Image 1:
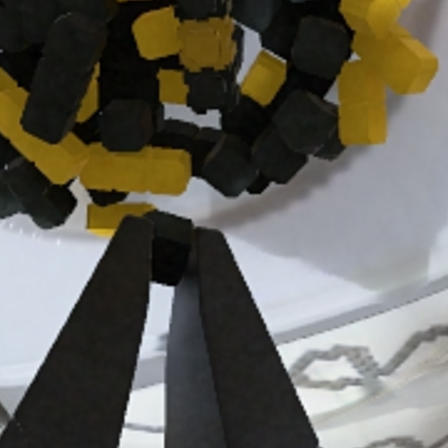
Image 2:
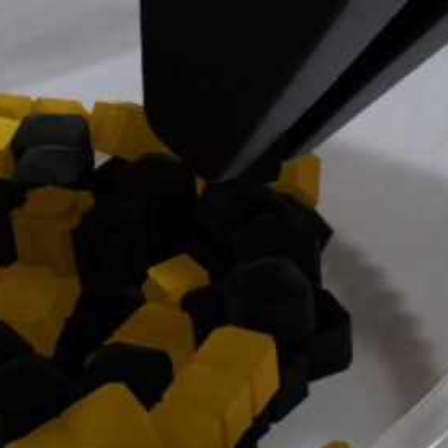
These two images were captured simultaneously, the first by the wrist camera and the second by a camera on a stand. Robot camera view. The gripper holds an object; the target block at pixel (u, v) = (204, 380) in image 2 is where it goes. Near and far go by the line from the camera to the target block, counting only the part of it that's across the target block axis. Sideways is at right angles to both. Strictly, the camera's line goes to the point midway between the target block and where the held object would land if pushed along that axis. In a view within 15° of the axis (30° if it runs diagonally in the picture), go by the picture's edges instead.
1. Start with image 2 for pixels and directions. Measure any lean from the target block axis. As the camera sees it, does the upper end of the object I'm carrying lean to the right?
Yes

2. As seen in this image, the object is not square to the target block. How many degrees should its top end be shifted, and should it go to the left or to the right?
11 degrees, to the left

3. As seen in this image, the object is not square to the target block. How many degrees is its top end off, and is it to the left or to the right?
11 degrees, to the right

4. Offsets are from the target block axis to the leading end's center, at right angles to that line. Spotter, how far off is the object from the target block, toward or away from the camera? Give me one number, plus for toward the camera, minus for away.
-9.7 mm

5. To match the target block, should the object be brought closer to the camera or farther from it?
Closer

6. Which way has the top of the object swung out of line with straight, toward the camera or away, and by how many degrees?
Away from the camera, 10°

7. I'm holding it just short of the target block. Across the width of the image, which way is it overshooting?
To the right.

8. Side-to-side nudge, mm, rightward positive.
-5.1 mm
